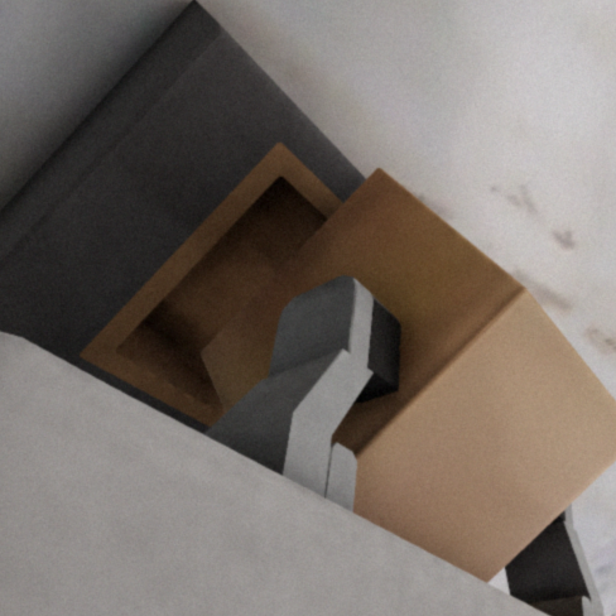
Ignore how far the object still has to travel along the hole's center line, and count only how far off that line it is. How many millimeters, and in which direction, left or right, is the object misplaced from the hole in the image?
19 mm, right
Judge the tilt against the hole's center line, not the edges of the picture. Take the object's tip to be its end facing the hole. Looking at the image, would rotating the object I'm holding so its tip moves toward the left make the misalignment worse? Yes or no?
Yes
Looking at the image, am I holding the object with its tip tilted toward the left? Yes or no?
Yes
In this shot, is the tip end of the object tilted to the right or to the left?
It's tilted to the left.
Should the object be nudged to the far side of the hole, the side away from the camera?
Yes
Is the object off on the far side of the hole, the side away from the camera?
No
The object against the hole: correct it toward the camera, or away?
away
